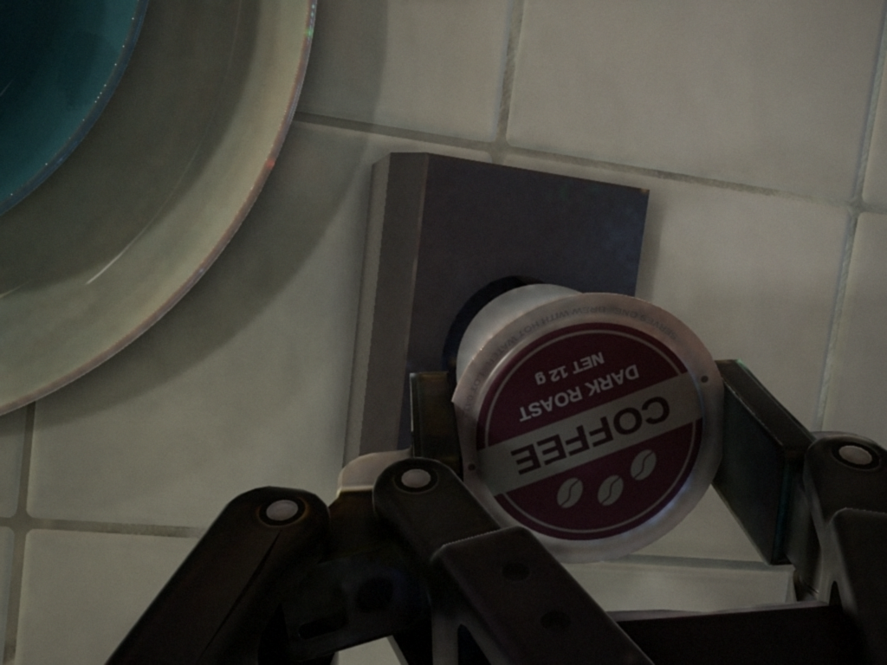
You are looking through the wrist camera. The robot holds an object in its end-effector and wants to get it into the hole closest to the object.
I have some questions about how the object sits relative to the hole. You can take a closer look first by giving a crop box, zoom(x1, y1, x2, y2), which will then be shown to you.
zoom(390, 160, 820, 590)
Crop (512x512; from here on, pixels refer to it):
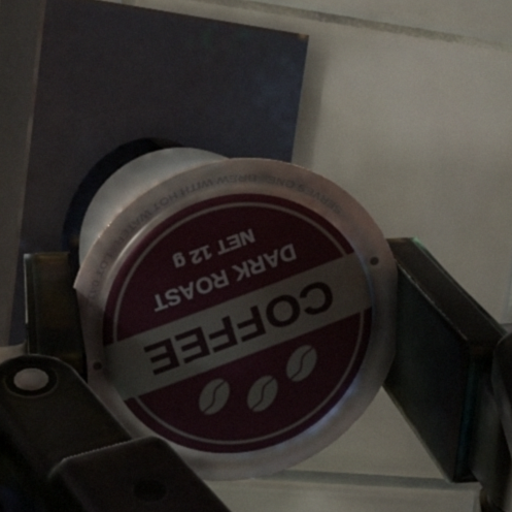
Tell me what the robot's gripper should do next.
Swing the object's rear end 11.8° up in the image and 25.2° farther from the camera, pivoting on its leading end. Move the object 0.9 mm down in the image. Then slide it straight in.
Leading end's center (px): [175, 242]
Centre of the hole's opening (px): [145, 238]
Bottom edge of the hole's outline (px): [115, 334]
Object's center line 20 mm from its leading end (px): [199, 274]
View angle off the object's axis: 19.9°
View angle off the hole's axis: 39.8°
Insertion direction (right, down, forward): [-0.55, -0.17, 0.82]
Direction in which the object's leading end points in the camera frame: [-0.10, -0.24, 0.97]
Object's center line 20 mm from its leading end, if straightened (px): [248, 264]
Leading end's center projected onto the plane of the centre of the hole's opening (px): [146, 233]
